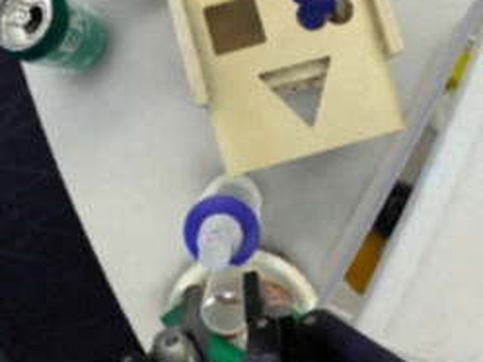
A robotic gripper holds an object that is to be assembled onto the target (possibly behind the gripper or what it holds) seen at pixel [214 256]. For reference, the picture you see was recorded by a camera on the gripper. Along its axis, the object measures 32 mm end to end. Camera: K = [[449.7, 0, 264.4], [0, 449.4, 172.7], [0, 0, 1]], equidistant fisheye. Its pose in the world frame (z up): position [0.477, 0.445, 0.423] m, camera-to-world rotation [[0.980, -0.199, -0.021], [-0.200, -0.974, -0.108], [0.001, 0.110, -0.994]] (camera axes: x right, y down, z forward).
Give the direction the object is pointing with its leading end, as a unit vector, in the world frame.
[0.01, 0.03, -1.00]
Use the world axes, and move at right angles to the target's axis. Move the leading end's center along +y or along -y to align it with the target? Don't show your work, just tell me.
+y
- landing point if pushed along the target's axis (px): (232, 275)
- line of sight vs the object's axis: 22.8°
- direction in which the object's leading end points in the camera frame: [0.00, -0.14, 0.99]
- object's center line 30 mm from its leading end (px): (225, 311)
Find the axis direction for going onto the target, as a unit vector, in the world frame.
[0.00, 0.00, -1.00]
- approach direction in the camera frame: [0.00, -0.11, 0.99]
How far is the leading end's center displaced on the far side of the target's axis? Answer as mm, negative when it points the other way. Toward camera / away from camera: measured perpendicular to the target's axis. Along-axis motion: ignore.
7
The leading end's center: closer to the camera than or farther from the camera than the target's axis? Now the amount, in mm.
farther, 7 mm
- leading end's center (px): (230, 286)
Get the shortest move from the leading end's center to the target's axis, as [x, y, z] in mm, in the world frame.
[-7.8, 12.2, 0.0]
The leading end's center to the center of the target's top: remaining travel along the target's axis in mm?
Can't tell exactly from this far: probably 0 to 23 mm. A closer look would settle it.
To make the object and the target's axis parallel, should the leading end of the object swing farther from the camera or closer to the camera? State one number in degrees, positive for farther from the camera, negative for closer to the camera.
1.6
